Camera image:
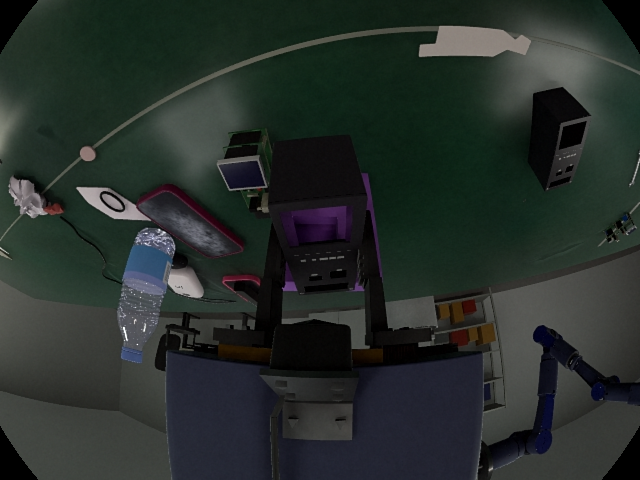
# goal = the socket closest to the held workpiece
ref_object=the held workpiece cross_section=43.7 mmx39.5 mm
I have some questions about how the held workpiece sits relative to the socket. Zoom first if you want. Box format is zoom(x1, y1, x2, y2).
zoom(200, 130, 430, 360)
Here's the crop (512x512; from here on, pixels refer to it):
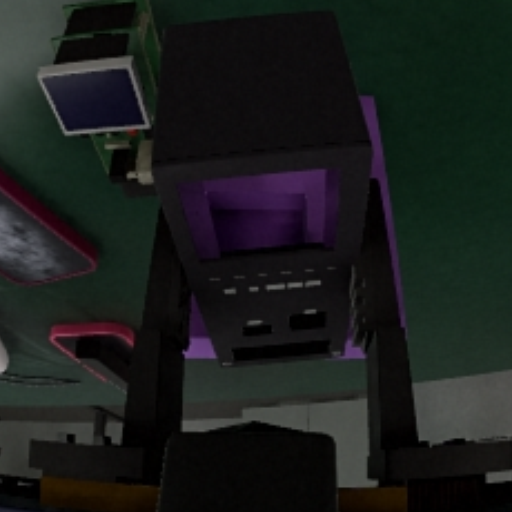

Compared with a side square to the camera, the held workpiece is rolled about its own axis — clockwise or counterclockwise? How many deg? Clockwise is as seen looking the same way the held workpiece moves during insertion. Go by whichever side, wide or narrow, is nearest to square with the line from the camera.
0 deg

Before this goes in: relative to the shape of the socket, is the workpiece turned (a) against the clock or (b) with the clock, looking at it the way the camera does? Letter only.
a

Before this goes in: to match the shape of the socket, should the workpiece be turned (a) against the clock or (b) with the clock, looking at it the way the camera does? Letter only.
b

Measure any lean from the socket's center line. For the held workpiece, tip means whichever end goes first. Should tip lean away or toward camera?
away

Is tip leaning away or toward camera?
toward

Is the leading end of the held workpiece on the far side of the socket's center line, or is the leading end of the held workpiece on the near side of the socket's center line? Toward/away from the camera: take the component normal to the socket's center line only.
near side

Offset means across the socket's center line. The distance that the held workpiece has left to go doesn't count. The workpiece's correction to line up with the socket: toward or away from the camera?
Away

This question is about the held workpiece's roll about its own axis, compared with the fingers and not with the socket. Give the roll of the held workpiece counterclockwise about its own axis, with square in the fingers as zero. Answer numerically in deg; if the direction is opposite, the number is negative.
5

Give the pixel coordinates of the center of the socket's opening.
(252, 242)

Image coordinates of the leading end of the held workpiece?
(276, 303)

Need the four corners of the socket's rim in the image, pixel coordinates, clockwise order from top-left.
(200, 191), (305, 193), (310, 299), (193, 297)

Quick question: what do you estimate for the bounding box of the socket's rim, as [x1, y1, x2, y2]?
[193, 191, 310, 299]

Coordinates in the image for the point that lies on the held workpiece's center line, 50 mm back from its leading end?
(268, 214)

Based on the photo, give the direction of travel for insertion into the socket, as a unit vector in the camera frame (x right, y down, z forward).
[-0.04, 0.49, 0.87]

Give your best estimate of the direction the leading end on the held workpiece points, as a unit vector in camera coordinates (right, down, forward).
[0.06, 0.55, 0.83]

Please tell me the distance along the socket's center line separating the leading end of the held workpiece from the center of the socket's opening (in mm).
4.8 mm

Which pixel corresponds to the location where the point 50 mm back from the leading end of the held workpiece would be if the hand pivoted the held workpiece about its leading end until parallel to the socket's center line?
(287, 224)

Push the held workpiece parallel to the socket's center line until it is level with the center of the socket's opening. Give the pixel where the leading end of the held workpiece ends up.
(276, 309)

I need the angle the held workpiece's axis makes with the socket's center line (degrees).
7 deg
